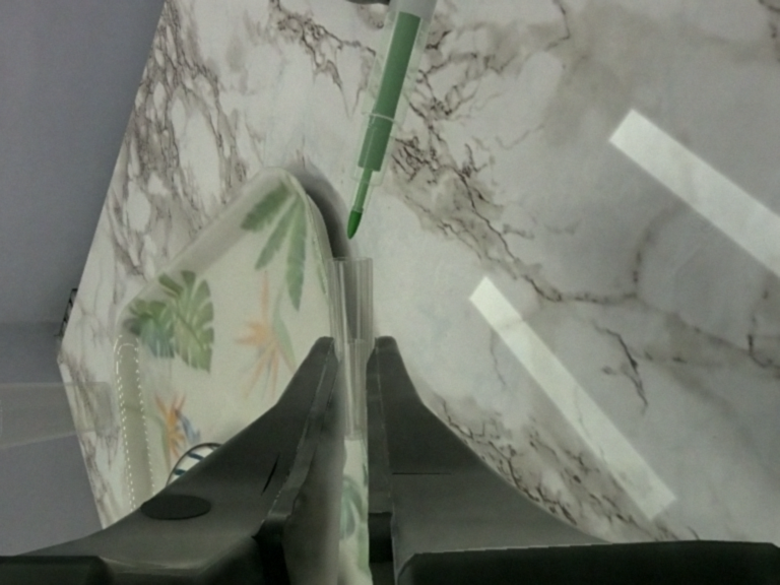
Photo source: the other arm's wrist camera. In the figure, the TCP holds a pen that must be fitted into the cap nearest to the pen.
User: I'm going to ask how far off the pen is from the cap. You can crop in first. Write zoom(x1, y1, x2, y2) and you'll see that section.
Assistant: zoom(250, 140, 430, 320)
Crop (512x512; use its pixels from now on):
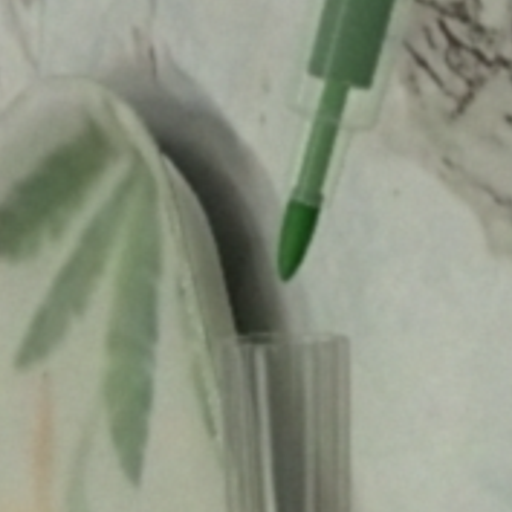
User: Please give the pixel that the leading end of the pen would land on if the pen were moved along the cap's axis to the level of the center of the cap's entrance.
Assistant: (285, 341)
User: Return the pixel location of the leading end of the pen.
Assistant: (283, 282)
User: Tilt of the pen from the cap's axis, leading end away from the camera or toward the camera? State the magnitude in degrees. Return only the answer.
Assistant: Toward, 2°
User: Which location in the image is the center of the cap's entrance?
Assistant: (283, 339)
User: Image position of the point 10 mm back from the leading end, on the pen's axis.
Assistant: (317, 156)
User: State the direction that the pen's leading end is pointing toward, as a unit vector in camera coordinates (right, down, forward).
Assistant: [-0.27, 0.96, 0.08]
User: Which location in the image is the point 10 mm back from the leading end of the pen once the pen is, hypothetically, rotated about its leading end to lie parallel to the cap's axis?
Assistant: (280, 151)
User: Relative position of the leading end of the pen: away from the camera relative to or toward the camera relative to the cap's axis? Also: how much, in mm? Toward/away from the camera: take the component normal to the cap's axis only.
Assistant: Can't tell exactly from this view: probably between 11 mm toward and 1 mm away. I'd look again from closer, or from another side.
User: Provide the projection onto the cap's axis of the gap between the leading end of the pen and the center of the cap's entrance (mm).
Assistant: 5 mm
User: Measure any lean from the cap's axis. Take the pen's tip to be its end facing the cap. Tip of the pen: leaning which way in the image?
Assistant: Left
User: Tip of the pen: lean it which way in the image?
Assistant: Right
